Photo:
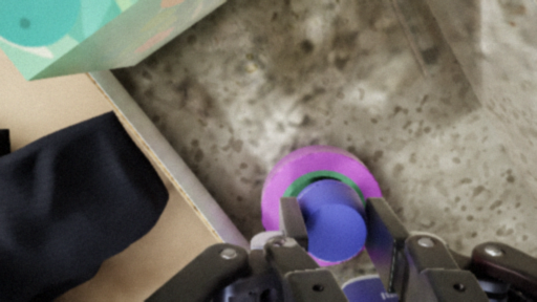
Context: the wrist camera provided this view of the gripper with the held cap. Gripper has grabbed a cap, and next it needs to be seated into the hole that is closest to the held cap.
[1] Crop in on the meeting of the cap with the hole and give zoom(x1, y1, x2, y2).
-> zoom(220, 150, 370, 300)
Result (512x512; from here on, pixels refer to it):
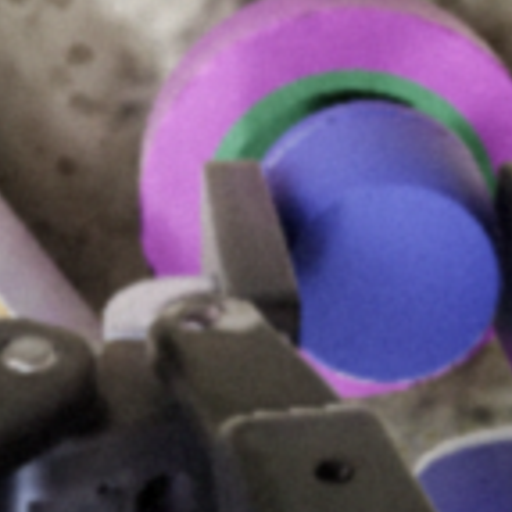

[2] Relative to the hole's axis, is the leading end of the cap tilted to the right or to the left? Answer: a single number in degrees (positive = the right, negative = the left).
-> 0

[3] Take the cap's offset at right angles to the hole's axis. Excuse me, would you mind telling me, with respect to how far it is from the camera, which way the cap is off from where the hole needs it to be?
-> Too near the camera

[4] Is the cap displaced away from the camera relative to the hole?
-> No

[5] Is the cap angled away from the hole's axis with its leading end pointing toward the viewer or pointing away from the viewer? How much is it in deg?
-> 0°

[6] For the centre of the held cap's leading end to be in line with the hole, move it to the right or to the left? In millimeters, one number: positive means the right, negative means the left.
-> -2.1

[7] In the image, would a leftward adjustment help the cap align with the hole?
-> Yes
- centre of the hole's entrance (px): (349, 211)
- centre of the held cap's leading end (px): (365, 212)
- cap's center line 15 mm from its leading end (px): (383, 261)
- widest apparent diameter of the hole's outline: 257 px
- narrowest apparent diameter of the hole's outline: 236 px
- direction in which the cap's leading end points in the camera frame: [0.00, -0.25, 0.97]
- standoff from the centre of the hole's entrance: 11.8 mm
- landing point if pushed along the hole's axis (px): (353, 179)
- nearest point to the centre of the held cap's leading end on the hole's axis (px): (360, 246)
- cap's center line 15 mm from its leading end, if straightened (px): (383, 262)
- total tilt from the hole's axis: 0°
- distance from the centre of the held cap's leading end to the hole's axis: 4.9 mm
